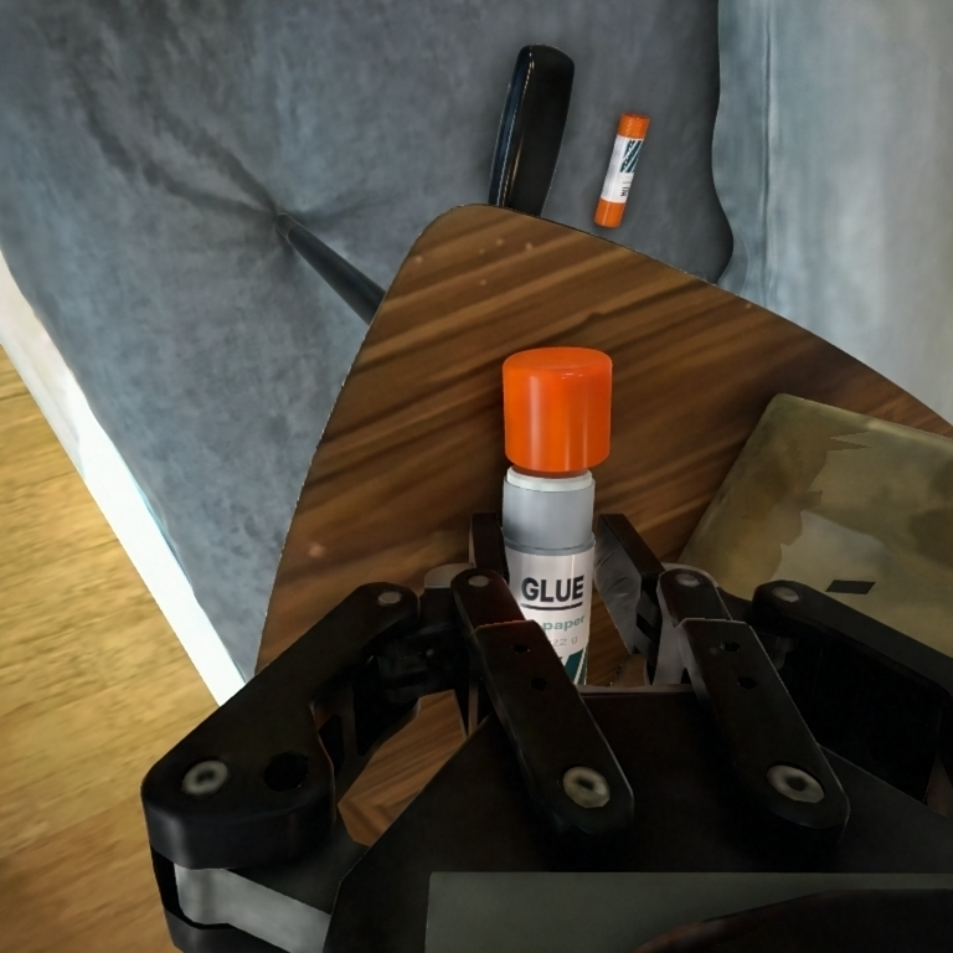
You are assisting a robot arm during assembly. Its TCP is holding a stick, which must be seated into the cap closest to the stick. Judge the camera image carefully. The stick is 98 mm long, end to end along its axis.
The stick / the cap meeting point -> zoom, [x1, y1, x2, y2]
[420, 410, 690, 680]
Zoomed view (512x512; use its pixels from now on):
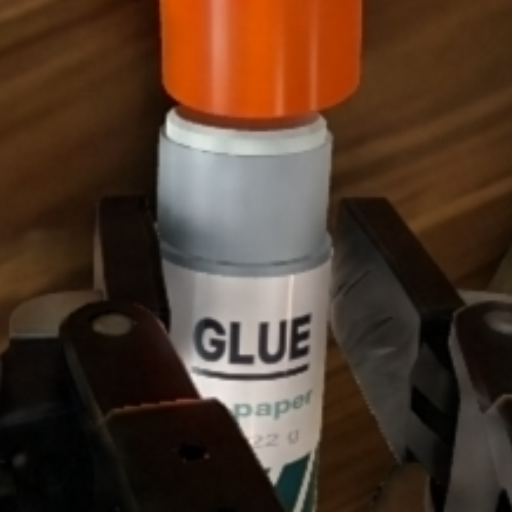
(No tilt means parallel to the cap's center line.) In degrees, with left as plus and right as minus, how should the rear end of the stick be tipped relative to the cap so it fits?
-3.0°
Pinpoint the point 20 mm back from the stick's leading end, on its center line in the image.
(240, 243)
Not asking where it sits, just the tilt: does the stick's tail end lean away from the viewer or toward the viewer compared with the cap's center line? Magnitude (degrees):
9.4 deg toward
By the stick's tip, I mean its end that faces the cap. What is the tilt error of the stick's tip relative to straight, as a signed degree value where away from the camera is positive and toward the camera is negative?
+9.4°
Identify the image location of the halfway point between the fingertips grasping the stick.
(233, 254)
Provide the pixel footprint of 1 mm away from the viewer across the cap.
2.6
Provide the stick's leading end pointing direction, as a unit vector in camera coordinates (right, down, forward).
[0.01, -0.97, -0.26]
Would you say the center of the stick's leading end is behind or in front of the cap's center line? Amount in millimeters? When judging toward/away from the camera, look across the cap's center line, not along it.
0 mm
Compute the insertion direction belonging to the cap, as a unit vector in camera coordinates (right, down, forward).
[-0.06, -0.91, -0.40]
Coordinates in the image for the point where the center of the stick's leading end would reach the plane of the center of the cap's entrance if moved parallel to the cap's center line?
(245, 80)
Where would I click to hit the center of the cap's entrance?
(260, 79)
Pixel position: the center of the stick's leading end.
(246, 110)
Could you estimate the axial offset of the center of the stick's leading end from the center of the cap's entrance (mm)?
5
